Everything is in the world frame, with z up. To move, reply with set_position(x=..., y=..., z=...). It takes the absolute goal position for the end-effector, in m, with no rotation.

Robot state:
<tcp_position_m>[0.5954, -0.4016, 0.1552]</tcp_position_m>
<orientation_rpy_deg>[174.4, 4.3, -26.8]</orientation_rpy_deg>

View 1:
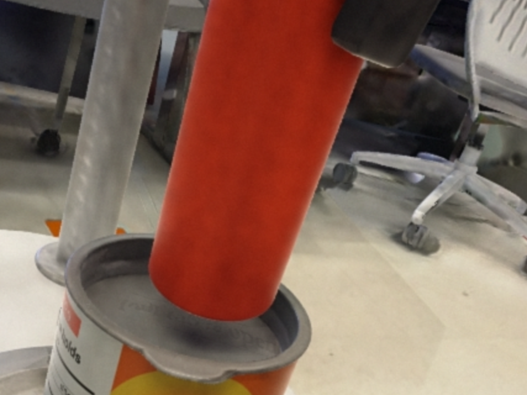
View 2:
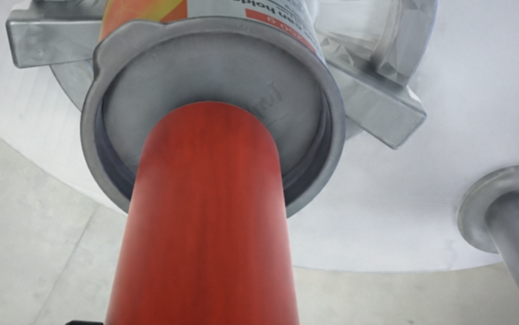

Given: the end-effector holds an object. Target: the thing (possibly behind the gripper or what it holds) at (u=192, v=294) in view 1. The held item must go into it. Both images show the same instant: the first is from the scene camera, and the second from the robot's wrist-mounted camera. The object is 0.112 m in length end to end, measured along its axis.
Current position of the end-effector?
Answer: [0.5954, -0.4016, 0.1552]
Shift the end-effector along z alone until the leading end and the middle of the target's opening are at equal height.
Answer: set_position(x=0.5954, y=-0.4016, z=0.1522)
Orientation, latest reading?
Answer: [174.4, 4.3, -26.8]
